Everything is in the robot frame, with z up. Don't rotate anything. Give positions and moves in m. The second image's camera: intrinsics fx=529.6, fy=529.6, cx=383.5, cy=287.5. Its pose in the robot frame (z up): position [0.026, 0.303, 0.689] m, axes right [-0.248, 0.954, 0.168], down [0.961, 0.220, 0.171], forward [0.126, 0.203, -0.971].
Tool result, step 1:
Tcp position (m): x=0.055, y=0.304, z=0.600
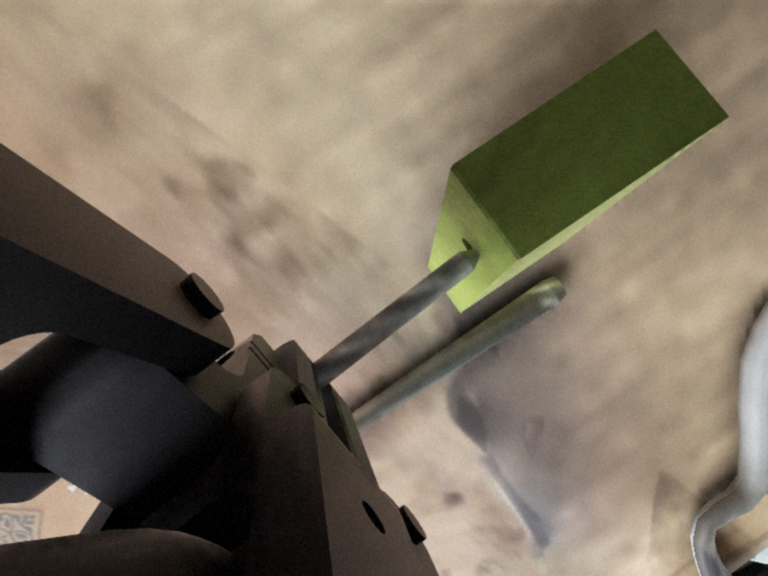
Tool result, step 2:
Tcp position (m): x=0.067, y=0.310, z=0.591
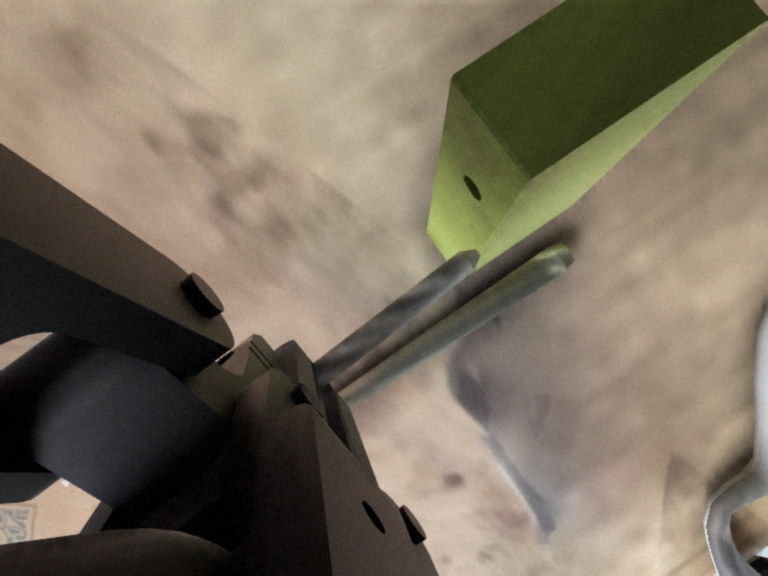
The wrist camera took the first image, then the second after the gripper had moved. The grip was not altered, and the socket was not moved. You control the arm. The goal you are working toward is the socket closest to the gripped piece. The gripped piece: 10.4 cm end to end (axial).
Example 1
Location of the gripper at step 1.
x=0.055, y=0.304, z=0.600

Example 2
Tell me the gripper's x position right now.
0.067

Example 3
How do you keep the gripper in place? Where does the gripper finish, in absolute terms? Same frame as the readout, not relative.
x=0.067, y=0.310, z=0.591
